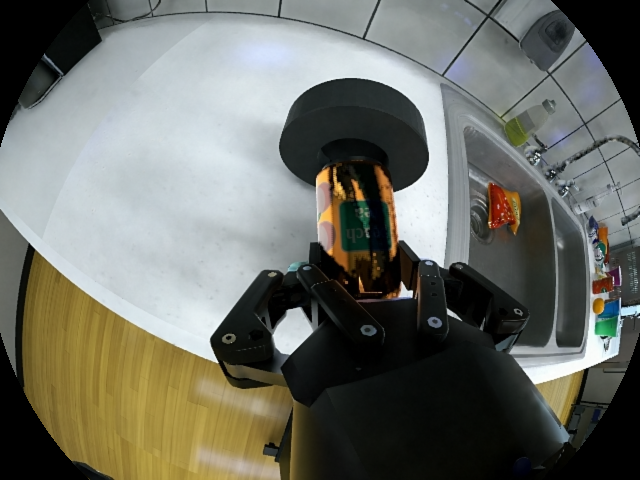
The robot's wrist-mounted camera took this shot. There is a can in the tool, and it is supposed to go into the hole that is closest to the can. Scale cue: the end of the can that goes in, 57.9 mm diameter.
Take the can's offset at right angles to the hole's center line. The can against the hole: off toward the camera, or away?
toward the camera

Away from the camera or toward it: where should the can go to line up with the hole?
Away from it

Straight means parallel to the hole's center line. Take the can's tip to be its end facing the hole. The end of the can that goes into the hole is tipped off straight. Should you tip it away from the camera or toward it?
away

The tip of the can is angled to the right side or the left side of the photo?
It is angled to the left side.
